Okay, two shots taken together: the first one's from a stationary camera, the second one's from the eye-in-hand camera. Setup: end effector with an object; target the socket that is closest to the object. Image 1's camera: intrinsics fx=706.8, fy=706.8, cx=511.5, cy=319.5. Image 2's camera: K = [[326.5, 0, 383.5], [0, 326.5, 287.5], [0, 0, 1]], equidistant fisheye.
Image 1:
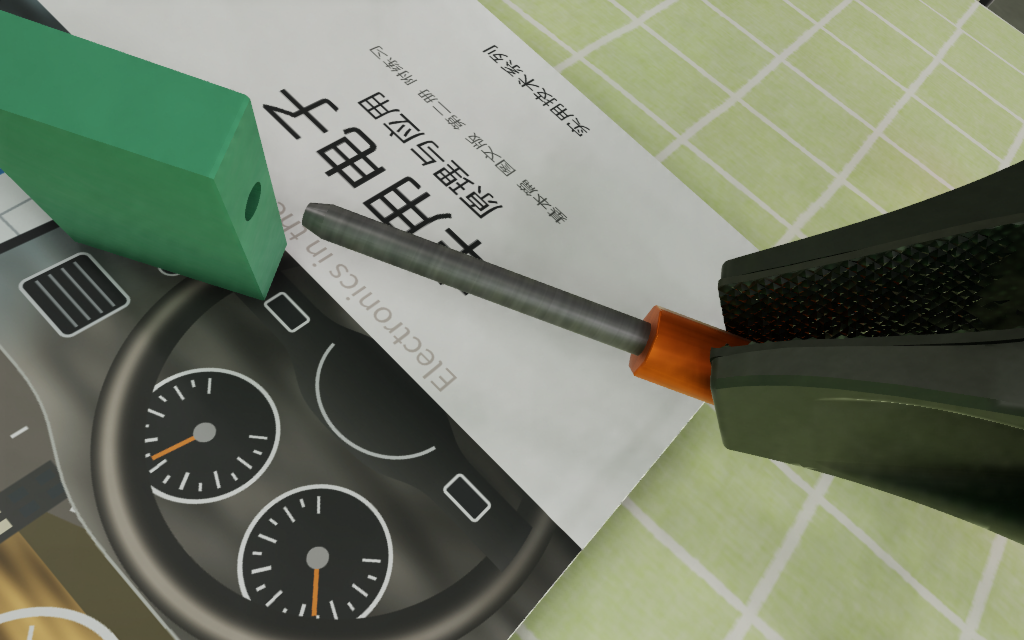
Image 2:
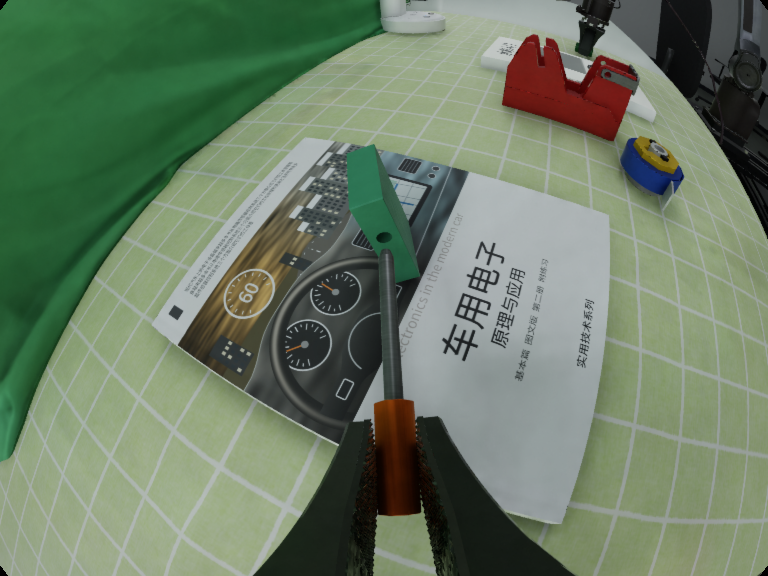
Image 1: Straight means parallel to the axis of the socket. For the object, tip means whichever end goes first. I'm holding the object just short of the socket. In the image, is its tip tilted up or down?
Up

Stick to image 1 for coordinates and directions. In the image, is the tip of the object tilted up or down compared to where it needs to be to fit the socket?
up

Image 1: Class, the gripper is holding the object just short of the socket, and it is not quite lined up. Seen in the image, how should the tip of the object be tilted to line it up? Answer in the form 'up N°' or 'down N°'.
down 2.3°

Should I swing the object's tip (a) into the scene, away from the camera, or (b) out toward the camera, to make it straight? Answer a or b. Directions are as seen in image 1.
b

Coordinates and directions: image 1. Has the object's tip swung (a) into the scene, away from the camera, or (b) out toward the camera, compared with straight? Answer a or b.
a

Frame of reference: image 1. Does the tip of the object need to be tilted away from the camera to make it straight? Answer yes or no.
no

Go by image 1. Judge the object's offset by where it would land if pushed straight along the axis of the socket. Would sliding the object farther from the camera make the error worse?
No

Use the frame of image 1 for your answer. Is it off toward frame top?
Yes
